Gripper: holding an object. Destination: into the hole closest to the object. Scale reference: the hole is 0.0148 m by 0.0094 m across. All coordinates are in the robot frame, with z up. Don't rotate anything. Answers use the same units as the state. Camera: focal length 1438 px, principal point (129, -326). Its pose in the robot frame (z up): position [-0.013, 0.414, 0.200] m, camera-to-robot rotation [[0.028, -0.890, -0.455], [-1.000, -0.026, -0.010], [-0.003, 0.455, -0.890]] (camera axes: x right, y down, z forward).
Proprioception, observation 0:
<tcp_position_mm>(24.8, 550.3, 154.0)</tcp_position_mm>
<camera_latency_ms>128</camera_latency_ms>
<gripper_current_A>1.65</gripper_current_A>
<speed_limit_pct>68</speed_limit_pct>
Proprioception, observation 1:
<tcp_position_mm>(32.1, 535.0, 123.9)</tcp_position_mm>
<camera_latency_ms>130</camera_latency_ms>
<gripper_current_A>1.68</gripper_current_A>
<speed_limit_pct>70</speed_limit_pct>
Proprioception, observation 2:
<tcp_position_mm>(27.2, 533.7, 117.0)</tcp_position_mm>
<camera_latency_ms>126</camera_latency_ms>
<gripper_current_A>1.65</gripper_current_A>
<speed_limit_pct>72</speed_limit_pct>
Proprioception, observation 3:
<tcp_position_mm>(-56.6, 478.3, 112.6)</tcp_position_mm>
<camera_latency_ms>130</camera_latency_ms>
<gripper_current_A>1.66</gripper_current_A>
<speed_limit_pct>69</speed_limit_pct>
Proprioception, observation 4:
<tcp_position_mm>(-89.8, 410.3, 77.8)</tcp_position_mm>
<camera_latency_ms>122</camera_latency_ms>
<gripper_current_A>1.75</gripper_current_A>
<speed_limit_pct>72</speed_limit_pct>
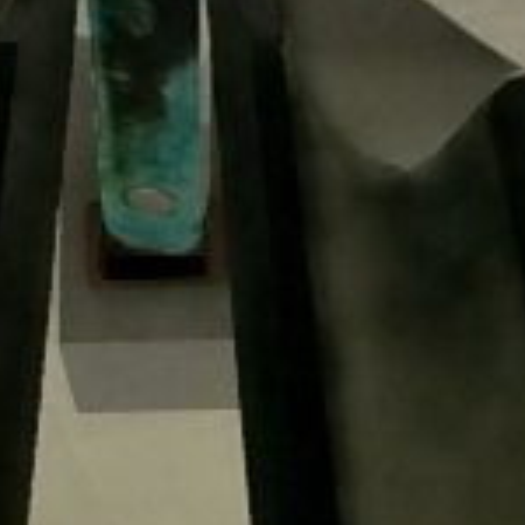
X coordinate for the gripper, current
-89.8
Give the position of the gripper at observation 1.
(32.1, 535.0, 123.9)
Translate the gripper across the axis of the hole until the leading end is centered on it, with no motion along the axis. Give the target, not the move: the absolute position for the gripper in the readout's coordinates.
(-90.6, 410.7, 79.4)
